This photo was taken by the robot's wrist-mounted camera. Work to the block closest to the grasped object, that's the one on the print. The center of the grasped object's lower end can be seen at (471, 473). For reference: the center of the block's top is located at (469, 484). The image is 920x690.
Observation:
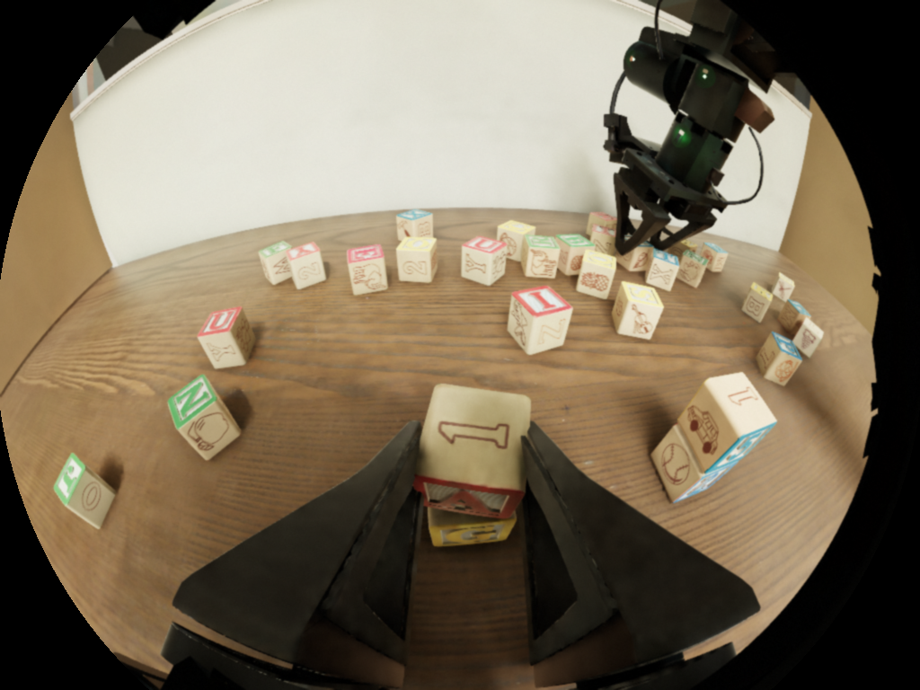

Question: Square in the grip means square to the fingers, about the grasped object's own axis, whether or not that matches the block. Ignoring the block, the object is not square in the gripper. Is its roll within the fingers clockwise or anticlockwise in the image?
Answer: Clockwise
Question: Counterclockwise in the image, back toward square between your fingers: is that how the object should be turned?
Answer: Yes
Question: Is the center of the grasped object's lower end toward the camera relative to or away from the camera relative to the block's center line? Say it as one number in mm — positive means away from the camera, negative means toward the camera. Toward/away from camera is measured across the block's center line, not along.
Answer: 2.7
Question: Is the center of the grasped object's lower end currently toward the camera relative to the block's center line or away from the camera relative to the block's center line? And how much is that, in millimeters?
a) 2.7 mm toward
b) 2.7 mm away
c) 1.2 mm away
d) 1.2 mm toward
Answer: b
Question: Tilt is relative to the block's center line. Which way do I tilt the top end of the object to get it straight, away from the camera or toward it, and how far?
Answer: Away from the camera, 5 degrees
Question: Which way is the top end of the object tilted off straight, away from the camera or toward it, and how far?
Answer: Toward the camera, 5 degrees
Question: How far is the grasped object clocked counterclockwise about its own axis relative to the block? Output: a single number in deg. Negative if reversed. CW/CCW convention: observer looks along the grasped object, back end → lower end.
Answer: -15
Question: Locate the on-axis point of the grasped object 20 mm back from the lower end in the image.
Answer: (474, 448)
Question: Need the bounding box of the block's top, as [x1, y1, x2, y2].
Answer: [426, 445, 516, 527]
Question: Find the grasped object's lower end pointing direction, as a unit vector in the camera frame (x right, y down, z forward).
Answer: [-0.02, 0.70, 0.71]
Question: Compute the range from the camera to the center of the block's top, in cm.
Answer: 11.7 cm
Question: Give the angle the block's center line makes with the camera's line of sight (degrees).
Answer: 24 degrees
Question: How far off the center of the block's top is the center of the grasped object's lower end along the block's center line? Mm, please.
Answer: 4.0 mm
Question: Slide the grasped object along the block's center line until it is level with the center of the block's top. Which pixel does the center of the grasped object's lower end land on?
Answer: (470, 478)
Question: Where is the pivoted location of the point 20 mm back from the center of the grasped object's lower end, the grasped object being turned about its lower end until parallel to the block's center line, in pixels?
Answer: (473, 443)
